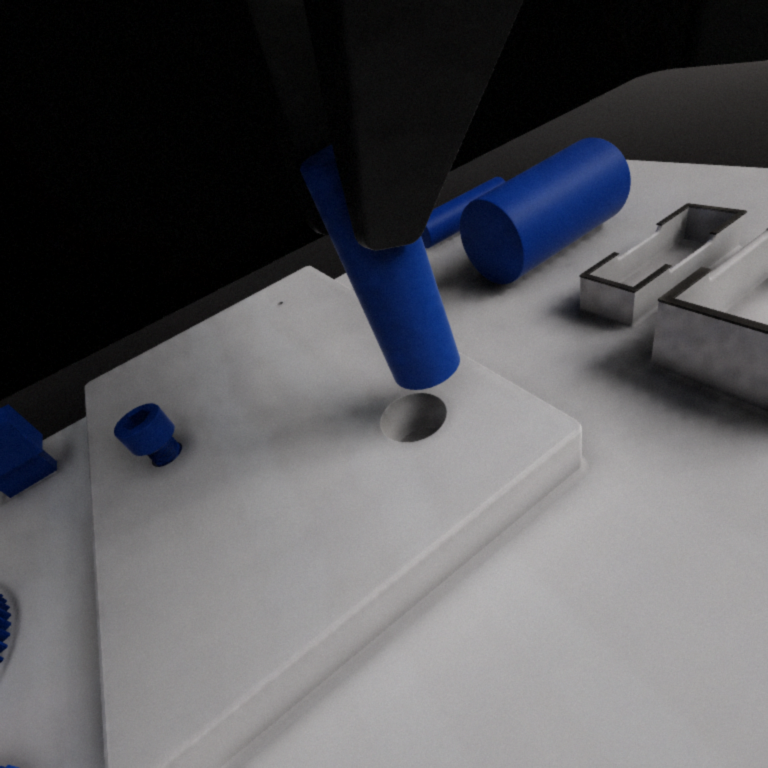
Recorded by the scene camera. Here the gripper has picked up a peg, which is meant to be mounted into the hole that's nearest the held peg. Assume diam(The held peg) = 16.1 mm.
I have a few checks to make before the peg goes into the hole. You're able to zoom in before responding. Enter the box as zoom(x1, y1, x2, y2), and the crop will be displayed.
zoom(300, 200, 620, 520)
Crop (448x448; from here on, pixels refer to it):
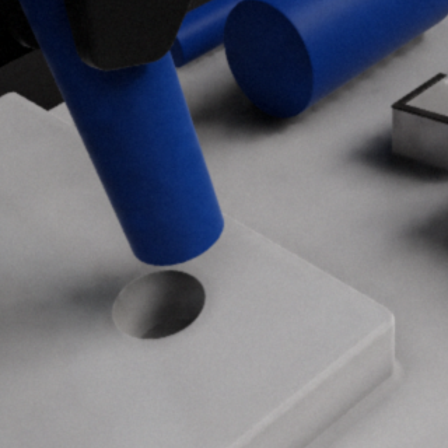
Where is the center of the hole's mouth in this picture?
(157, 302)
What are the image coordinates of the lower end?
(177, 234)
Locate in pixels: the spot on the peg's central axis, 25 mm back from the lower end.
(127, 104)
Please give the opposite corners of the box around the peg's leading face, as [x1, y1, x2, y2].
[132, 204, 224, 268]
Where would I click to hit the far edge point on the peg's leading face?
(168, 209)
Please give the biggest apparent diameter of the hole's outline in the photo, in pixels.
94 px
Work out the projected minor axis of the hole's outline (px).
64 px
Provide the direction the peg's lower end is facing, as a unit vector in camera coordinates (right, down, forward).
[0.35, 0.73, 0.59]
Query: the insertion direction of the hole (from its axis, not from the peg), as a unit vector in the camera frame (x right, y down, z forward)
[0.27, 0.74, 0.62]
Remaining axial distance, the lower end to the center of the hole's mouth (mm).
12.5 mm
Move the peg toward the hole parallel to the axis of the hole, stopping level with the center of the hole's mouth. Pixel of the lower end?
(192, 287)
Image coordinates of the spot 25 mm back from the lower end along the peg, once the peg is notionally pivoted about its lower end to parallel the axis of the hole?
(140, 102)
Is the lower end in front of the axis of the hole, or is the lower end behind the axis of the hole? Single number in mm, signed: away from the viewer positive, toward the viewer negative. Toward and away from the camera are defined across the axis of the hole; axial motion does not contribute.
1.2
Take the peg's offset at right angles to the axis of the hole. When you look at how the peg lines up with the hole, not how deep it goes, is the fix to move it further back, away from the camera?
No
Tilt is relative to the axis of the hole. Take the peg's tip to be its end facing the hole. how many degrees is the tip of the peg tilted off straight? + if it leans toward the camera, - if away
+2°
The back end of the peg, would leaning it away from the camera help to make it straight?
No
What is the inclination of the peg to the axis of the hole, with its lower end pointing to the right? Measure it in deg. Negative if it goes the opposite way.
4
